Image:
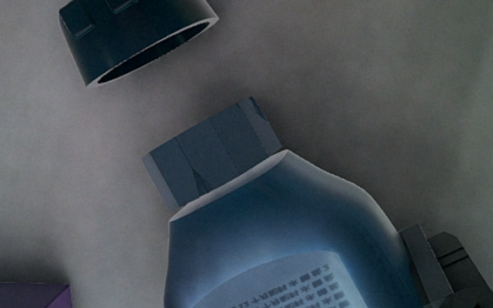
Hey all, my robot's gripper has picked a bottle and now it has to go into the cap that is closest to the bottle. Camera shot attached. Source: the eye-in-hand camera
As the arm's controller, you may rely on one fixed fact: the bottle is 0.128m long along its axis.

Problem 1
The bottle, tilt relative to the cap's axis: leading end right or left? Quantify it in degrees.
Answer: 1° right

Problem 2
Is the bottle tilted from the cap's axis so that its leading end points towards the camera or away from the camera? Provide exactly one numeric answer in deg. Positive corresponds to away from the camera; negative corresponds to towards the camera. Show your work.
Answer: Leading end at (198, 125)
50 mm back along its center line: (287, 286)
If it were straight, that would be at (285, 278)
The difference has a component of 9.4 px towards the camera
At about 1.64 px/mm, that's 9.4 / 1.64 = 5.7 mm
Its rear end leans asin(5.7 / 50) = 7° that way, so its leading end points away from the camera
=> 7

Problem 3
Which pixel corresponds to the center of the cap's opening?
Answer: (154, 53)

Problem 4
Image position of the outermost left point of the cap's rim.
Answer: (97, 83)

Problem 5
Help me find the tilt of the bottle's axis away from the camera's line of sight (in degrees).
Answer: 88

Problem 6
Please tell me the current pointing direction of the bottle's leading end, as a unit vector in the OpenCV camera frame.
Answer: [-0.49, -0.87, 0.04]

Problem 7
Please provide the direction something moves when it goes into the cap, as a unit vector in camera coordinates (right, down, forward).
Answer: [-0.48, -0.87, -0.08]

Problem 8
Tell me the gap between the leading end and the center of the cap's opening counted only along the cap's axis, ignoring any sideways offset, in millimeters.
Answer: 23.2

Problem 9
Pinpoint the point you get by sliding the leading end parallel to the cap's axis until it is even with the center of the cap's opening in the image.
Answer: (156, 51)

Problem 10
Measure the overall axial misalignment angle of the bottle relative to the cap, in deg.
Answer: 7
